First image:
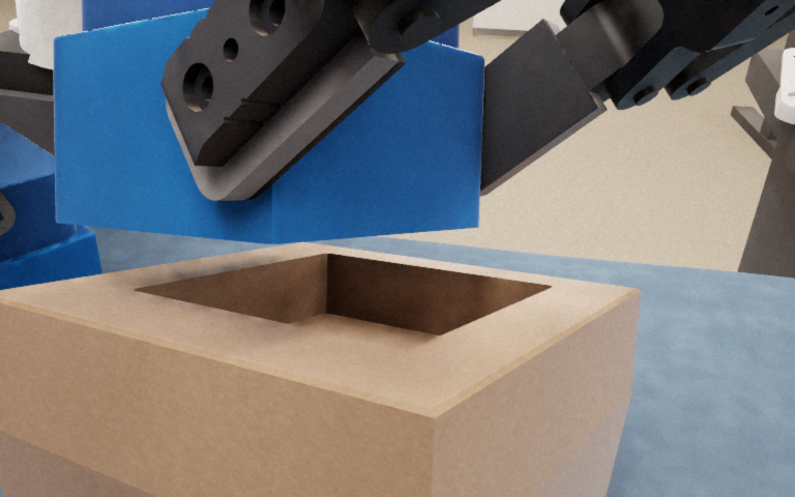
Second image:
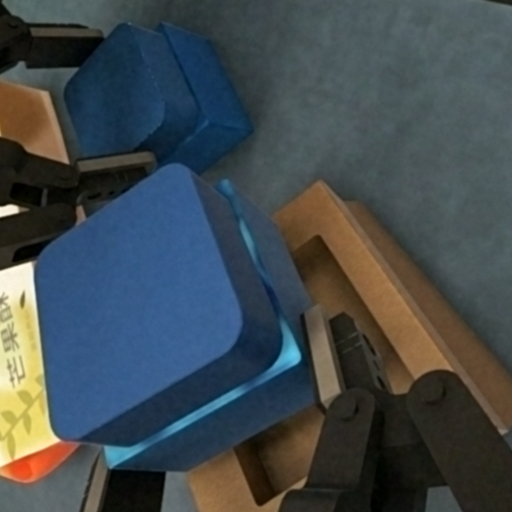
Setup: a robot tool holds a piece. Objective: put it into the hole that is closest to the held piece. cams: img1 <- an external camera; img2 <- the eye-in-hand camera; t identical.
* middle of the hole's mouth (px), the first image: (356, 287)
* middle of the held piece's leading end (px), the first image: (275, 225)
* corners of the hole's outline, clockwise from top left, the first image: (129, 289), (327, 252), (555, 286), (408, 349)
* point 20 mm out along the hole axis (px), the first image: (359, 195)
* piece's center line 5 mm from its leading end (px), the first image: (276, 201)
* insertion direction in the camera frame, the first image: [-0.04, 0.99, 0.15]
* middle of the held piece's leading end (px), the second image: (231, 338)
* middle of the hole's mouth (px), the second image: (290, 360)
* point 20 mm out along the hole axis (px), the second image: (264, 353)
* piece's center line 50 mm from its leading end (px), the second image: (144, 299)
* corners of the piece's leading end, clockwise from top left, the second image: (140, 303), (274, 219), (350, 383), (182, 474)
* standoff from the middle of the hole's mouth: 13.3 mm
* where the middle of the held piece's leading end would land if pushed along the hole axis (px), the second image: (249, 343)
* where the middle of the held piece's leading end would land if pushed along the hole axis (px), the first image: (275, 286)
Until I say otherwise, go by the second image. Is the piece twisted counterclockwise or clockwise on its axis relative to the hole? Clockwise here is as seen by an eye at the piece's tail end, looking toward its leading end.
clockwise
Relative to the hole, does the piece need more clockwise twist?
No.
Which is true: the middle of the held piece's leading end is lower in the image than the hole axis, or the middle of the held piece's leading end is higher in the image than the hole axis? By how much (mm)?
higher, 1.5 mm
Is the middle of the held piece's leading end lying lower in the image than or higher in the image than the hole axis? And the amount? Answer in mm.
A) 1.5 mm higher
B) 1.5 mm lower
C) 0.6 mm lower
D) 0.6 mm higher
A
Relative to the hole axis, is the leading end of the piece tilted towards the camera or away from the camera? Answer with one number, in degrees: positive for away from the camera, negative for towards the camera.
0
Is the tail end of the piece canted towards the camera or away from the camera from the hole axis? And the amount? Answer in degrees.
0°
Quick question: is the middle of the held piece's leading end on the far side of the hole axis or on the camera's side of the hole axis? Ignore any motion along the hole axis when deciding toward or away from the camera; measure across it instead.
far side
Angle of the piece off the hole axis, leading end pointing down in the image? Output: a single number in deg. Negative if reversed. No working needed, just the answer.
3
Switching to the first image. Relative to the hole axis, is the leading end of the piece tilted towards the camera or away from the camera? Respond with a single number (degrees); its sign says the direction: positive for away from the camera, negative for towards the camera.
-3
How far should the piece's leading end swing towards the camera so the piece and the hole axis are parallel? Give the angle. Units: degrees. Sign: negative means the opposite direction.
-3
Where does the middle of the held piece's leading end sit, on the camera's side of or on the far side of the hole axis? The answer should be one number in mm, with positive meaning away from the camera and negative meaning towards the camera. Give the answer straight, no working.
-0.2
